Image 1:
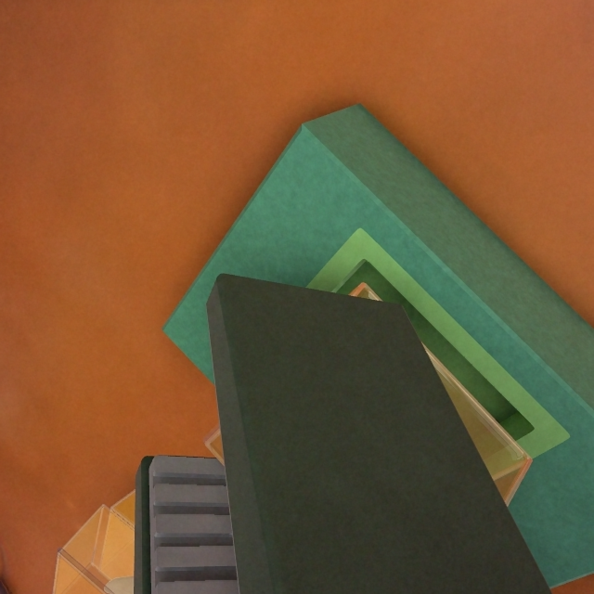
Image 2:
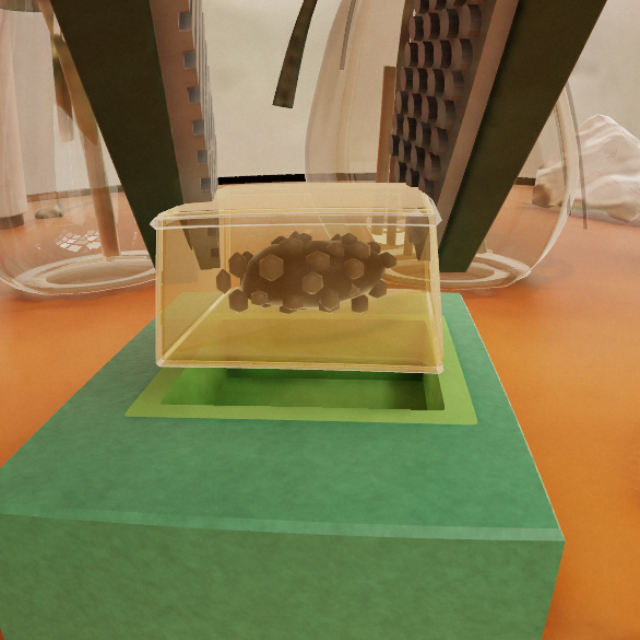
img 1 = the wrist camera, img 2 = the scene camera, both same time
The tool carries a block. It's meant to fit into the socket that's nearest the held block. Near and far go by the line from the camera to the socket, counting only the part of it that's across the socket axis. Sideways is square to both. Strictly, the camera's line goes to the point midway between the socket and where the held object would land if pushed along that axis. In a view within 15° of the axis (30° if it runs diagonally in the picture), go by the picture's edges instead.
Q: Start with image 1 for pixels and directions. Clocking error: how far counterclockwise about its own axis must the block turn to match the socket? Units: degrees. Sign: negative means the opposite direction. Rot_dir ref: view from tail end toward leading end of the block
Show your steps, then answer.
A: Across its leading end, its midline runs from [303, 337] to [454, 499]
Matched to the socket, that would run from [301, 339] to [457, 498]
So it's rolled about 2° clockwise
=> +2
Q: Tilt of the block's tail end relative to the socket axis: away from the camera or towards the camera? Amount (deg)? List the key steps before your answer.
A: If it were straight, the block would be seen about 42° from end-on
It's seen about 42° from end-on
Its tail end leans 42 - 42 = 0°
=> 0°
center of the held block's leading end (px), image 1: [378, 417]
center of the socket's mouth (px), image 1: [381, 395]
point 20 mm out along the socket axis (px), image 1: [319, 477]
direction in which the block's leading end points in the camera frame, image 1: [0.49, -0.39, 0.77]
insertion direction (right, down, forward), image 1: [0.50, -0.39, 0.77]
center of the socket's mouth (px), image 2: [313, 355]
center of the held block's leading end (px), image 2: [313, 324]
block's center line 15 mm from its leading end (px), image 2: [309, 200]
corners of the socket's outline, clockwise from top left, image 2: [222, 319], [425, 320], [445, 410], [158, 404]
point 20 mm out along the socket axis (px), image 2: [307, 194]
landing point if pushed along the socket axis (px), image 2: [314, 359]
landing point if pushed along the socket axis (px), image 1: [389, 401]
